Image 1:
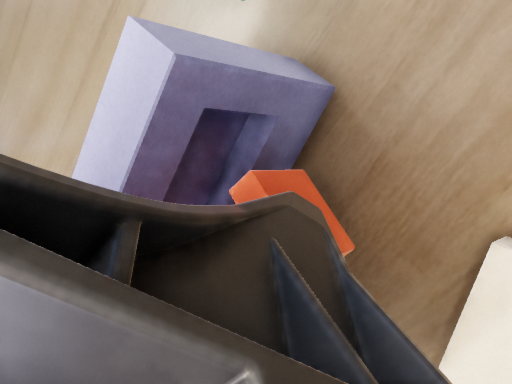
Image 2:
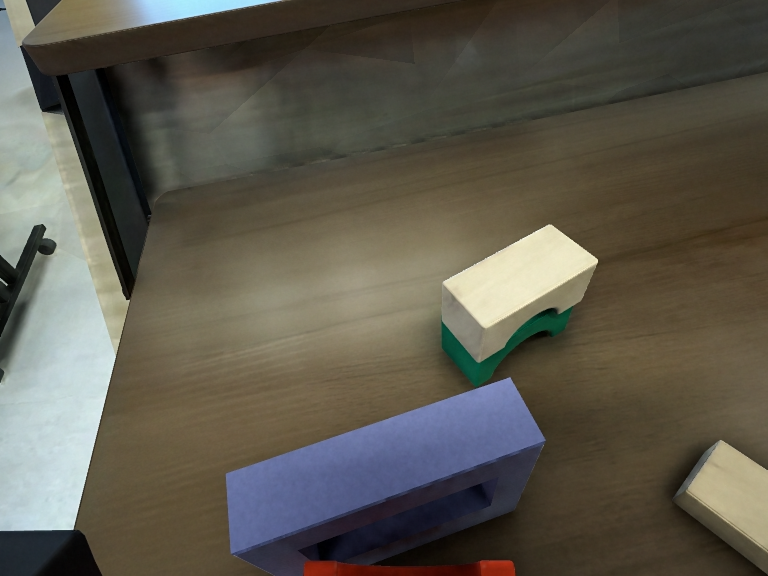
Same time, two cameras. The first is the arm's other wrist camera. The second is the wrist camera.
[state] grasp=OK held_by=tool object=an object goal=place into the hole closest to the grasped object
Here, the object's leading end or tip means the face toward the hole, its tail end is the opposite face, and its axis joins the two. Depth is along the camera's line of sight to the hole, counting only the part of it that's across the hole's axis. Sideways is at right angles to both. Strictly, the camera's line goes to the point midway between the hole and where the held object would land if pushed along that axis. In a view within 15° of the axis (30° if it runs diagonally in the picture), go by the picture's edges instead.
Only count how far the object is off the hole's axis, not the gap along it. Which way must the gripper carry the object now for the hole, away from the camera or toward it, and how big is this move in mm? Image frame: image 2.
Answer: Away from the camera, 2.4 mm.
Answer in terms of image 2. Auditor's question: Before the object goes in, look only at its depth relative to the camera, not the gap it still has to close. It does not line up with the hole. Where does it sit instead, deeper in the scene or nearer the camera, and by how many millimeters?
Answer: Nearer the camera, 2.4 mm
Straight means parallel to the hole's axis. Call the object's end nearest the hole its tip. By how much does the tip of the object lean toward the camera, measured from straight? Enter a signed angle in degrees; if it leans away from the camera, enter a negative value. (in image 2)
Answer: 4°
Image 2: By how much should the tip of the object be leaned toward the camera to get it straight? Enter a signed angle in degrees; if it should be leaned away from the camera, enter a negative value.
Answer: -4°
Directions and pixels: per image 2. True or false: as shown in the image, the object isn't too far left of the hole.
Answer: False
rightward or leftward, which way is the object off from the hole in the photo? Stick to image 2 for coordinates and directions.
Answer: leftward
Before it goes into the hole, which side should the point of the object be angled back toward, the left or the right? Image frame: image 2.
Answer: It should be angled back toward the left.
